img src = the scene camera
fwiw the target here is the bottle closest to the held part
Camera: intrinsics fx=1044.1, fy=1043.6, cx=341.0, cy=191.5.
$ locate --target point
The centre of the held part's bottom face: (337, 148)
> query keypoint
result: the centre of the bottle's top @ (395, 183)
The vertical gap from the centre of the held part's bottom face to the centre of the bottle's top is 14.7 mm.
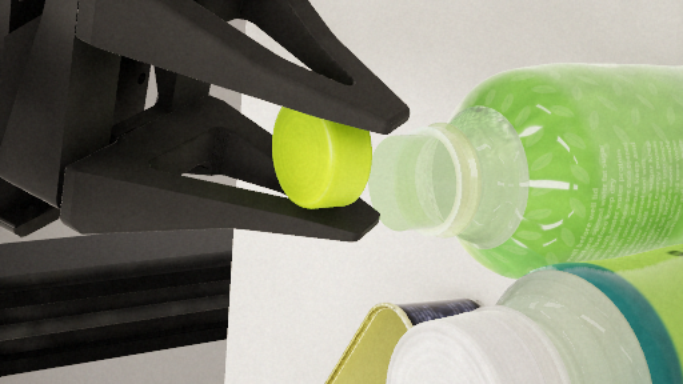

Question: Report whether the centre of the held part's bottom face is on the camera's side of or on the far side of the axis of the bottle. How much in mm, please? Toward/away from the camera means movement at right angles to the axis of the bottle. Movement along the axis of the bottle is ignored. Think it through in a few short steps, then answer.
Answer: Leading end at (337, 148), bottle at (395, 183)
Gap along the axis ≈ 14.7 mm
Pushed straight on, it lands at (383, 145)
Its miss has a component of 9.3 px away from the camera
Scale that way ≈ 2.19 px/mm
Offset = 9.3 / 2.19 = 4.2 mm
Final answer: 4.2 mm to the far side
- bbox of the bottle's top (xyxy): [368, 135, 425, 231]
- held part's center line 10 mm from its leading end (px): (305, 151)
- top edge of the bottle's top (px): (392, 134)
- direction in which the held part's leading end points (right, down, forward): [0.82, -0.09, 0.57]
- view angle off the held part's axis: 55 degrees
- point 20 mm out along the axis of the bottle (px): (332, 188)
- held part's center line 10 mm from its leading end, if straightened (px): (305, 150)
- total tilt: 2 degrees
